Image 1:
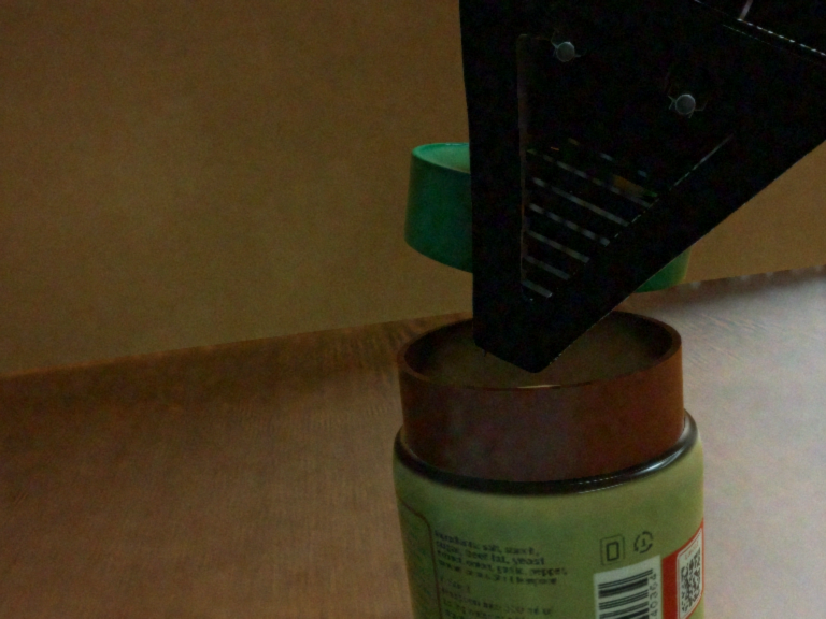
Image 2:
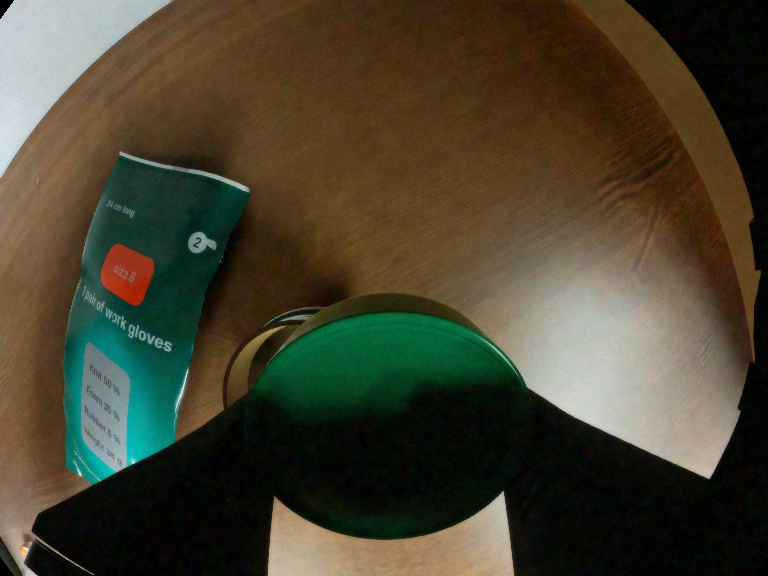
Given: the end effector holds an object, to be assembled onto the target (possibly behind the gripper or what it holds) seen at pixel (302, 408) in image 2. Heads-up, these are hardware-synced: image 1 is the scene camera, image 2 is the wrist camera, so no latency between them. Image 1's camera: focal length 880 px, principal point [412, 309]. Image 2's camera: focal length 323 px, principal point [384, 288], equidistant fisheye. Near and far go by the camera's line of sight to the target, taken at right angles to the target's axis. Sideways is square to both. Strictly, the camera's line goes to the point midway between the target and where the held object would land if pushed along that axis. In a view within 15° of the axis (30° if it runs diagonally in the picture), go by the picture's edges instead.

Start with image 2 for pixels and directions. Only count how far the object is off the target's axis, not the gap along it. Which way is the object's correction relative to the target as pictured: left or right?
Left
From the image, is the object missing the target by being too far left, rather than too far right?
No
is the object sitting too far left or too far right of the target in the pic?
too far right
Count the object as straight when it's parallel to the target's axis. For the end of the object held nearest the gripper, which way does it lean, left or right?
right
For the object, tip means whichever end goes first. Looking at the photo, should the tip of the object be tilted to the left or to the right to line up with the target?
To the right.
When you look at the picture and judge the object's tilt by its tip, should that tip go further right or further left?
The tip should go further right.
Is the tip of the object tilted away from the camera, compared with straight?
No
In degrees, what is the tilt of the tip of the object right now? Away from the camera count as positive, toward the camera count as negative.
-12°
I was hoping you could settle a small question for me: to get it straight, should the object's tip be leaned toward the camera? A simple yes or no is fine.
No
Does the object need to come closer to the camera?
No.
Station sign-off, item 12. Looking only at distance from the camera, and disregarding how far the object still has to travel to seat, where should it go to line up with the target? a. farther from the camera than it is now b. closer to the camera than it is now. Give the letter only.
a
